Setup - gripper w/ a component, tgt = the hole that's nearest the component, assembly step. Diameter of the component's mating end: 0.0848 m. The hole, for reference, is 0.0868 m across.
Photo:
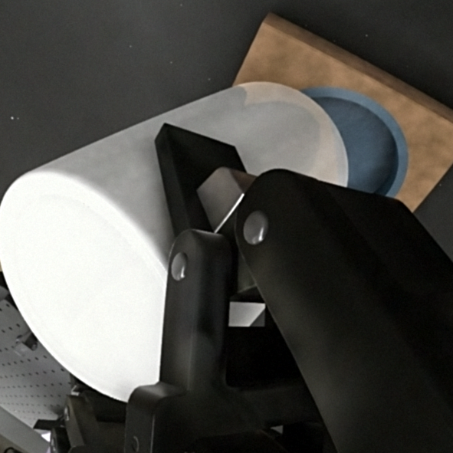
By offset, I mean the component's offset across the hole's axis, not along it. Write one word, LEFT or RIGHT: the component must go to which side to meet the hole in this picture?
RIGHT

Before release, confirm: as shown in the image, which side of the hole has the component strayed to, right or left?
Left

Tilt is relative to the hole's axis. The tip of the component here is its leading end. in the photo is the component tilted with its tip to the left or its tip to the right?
right

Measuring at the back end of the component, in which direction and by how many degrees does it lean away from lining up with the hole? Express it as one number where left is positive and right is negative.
+13°

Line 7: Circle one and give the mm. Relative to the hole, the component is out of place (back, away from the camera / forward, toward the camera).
Forward, toward the camera, 15.2 mm

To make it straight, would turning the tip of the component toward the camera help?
Yes
